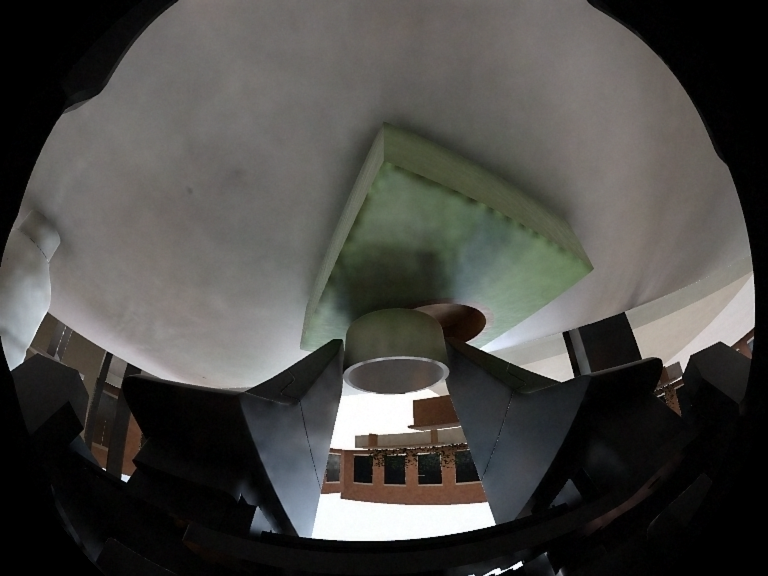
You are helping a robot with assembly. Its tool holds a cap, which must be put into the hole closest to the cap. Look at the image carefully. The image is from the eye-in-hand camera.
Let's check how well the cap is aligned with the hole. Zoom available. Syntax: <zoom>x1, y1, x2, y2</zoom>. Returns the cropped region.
<zoom>250, 190, 550, 490</zoom>
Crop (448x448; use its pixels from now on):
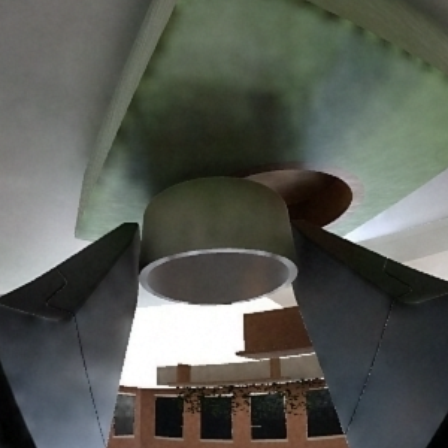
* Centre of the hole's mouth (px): [278, 210]
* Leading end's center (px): [215, 213]
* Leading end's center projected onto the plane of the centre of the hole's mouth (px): [215, 209]
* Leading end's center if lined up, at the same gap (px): [279, 214]
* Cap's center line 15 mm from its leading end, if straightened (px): [217, 267]
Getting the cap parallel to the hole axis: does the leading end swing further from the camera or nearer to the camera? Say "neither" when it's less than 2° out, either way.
Nearer
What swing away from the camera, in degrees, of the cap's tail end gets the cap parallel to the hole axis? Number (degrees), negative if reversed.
3.3
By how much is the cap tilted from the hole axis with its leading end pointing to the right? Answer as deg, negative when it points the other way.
-1.1
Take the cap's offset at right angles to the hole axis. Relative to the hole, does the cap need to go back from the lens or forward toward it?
Back from the lens, 3.3 mm.
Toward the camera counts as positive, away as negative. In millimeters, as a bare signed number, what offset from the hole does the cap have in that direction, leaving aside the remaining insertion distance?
3.3
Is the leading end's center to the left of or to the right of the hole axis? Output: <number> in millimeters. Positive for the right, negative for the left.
-16.9
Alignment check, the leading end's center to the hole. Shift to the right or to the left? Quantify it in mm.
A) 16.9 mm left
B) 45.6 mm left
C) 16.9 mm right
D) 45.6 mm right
C
